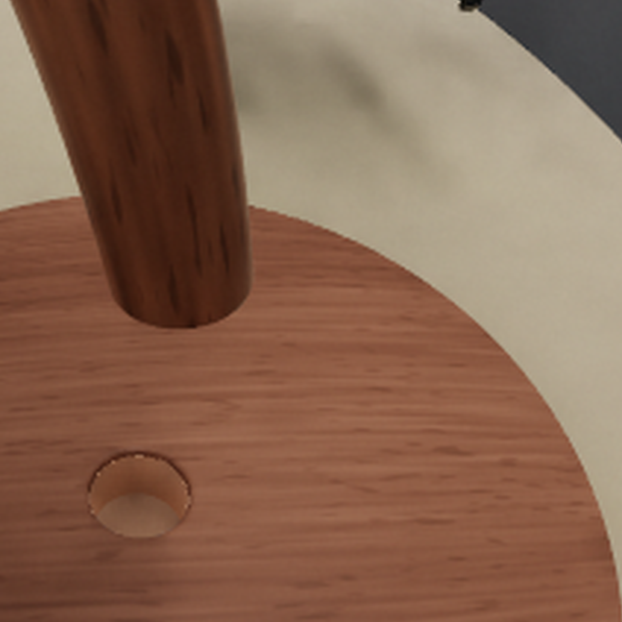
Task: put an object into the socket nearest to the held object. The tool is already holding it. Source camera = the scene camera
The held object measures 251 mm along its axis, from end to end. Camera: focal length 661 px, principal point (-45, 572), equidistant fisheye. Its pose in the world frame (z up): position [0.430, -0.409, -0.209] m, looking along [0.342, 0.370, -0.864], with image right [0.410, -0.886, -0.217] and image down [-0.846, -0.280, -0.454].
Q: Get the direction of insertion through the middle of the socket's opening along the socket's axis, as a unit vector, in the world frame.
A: [0.00, 0.00, -1.00]

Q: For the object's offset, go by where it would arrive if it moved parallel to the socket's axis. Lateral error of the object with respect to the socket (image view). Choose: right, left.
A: Right

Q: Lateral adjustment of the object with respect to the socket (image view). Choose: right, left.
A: Left

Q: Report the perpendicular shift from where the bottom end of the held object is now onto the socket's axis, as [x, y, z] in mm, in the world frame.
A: [1.6, 4.1, 0.0]

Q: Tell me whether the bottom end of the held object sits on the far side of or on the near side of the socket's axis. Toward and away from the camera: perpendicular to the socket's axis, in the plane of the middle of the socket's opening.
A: near side

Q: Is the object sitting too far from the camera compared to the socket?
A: No

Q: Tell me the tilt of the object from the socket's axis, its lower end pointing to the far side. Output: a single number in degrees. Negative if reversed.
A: 4

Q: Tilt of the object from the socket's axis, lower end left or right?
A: right

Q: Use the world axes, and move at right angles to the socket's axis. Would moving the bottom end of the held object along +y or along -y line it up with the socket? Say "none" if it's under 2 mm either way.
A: +y

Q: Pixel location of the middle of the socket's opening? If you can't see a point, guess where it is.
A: (139, 491)

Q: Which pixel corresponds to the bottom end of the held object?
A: (181, 281)

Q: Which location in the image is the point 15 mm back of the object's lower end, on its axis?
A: (149, 124)

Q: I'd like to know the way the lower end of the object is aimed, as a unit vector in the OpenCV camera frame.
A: [0.37, 0.40, 0.84]

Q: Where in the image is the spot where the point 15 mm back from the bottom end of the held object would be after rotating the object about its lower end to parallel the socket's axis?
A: (181, 116)

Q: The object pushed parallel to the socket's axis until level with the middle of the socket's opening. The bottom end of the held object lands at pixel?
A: (166, 510)
